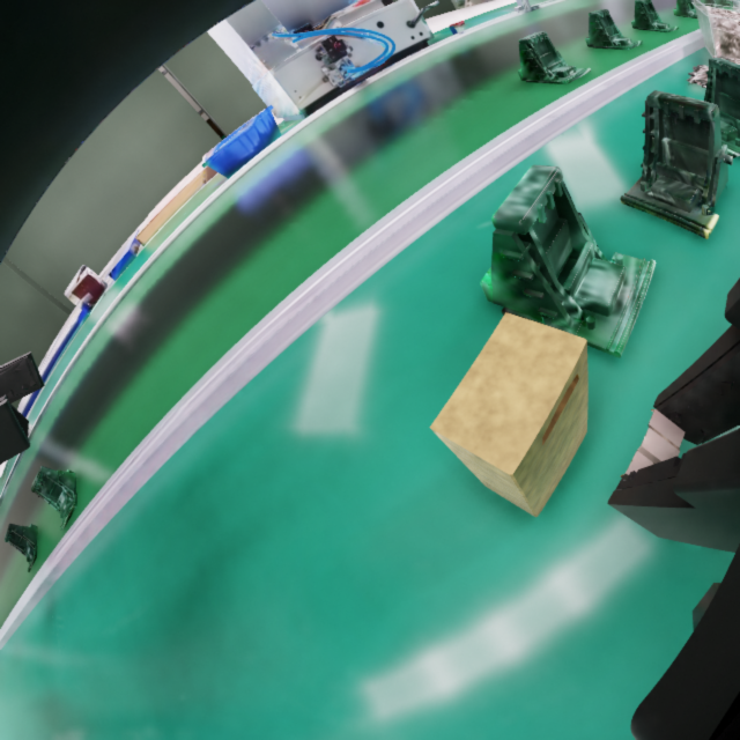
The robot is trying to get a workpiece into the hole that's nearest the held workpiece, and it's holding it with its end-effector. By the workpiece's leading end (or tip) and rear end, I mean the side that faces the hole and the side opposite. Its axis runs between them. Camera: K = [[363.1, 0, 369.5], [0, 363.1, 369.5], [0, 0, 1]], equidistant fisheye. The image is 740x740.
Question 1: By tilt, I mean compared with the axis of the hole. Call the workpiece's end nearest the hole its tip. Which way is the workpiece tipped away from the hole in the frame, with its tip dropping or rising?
rising
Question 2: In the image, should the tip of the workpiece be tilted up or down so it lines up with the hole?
down
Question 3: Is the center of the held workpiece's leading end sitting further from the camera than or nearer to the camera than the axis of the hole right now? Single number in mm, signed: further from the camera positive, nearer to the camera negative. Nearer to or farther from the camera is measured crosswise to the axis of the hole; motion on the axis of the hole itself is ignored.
-2
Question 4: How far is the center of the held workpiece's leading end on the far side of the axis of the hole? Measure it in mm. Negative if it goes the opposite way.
-2
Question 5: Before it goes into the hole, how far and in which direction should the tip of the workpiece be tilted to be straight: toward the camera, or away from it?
23° away from the camera
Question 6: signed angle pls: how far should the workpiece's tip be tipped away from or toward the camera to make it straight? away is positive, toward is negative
+23°
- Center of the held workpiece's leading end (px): [640, 440]
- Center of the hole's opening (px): [561, 406]
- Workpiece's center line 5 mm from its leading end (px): [655, 452]
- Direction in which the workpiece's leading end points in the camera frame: [-0.78, -0.53, 0.33]
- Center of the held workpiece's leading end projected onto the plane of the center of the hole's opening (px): [561, 404]
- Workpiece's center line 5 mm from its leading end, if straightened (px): [659, 450]
